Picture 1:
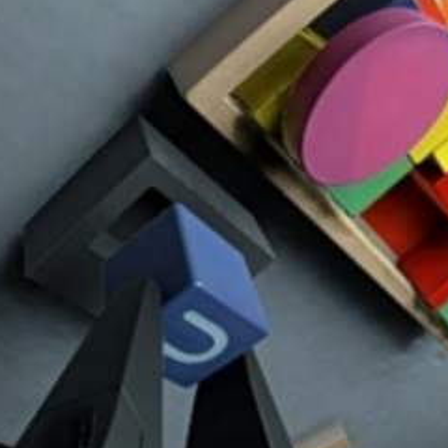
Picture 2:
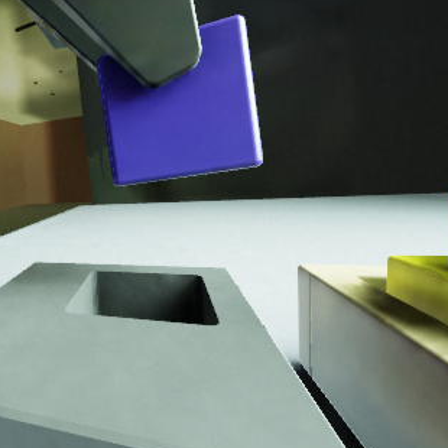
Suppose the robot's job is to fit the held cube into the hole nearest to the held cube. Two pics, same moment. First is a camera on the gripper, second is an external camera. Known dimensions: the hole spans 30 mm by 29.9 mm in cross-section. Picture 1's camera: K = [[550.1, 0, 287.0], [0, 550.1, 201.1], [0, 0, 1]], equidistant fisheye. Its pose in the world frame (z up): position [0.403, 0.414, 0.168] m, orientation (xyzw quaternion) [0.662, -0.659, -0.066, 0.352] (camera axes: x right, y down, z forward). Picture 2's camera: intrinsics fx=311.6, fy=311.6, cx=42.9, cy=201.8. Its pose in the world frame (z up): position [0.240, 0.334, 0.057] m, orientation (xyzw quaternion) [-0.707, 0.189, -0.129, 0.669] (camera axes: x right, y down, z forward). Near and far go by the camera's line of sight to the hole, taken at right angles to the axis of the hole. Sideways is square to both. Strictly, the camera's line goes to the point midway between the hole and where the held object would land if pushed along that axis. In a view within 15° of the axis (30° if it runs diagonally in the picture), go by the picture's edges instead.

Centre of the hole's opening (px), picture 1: (150, 239)
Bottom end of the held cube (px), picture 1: (172, 259)
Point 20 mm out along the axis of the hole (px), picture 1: (163, 280)
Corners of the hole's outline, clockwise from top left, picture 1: (86, 246), (151, 184), (212, 233), (150, 287)
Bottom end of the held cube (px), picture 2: (179, 177)
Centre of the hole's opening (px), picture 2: (139, 291)
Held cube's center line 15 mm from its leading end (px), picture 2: (171, 117)
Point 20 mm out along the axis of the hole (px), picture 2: (135, 209)
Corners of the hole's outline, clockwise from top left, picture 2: (91, 270), (201, 275), (221, 326), (62, 312)
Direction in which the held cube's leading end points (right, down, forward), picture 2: [0.14, 0.99, 0.02]
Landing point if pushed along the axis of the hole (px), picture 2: (183, 281)
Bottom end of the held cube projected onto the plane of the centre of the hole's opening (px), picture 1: (154, 205)

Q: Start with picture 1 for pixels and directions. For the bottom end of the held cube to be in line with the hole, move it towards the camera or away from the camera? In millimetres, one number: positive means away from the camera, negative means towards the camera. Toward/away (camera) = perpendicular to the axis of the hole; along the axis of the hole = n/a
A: 13

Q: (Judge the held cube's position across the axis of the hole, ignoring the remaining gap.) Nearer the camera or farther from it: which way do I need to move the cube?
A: Farther from it.

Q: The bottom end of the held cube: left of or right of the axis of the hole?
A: Right

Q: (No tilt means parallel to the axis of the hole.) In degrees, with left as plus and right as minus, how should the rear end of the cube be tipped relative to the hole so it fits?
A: -5°

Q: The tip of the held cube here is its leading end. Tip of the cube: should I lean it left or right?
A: Left.

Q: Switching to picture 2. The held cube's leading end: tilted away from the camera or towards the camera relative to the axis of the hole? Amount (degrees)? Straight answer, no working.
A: 1° towards
